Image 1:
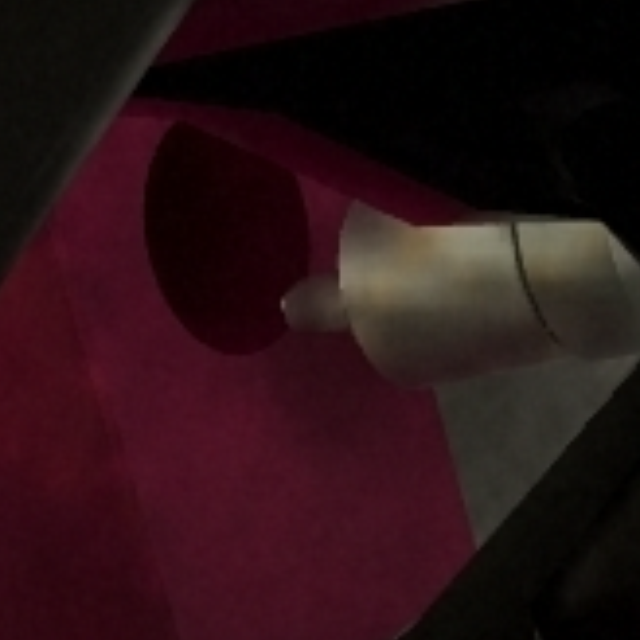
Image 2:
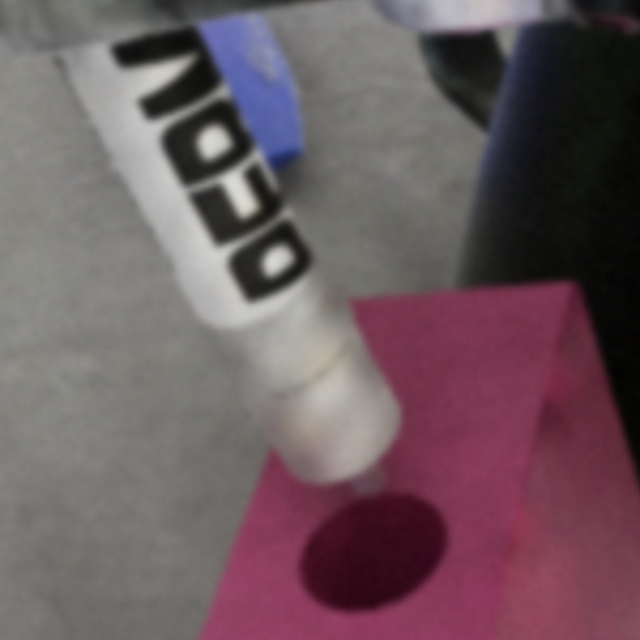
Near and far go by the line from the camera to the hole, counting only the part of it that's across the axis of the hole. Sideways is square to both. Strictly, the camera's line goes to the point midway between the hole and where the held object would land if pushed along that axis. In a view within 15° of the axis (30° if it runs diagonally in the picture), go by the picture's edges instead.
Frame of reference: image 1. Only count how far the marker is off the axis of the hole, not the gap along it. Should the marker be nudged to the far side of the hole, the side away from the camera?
No
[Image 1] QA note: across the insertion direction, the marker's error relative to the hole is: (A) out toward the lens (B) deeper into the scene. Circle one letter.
B
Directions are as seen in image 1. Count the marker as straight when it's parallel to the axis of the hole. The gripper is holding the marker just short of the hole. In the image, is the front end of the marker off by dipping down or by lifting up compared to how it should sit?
down
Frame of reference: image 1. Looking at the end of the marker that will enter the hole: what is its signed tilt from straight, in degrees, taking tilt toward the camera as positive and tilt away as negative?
4°
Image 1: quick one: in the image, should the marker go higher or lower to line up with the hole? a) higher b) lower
a
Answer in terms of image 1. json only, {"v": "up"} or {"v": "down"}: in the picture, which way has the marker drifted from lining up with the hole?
{"v": "down"}
